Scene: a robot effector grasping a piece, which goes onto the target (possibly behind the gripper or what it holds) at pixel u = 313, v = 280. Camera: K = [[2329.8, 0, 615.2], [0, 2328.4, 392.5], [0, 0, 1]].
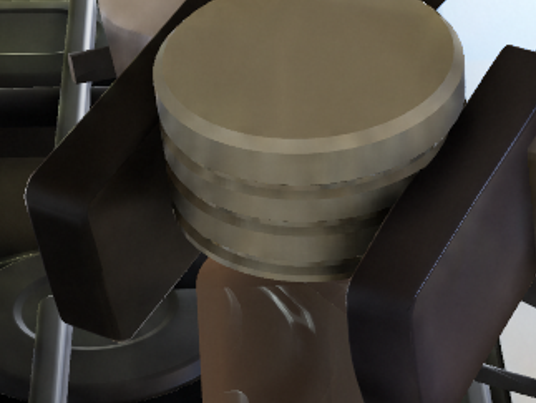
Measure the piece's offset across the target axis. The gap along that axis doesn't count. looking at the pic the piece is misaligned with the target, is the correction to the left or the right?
to the left

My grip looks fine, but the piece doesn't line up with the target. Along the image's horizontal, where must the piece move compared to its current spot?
To the left of it.

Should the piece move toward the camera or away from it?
away

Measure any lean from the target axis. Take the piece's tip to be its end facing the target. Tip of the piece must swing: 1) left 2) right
1

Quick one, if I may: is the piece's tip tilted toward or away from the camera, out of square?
Away
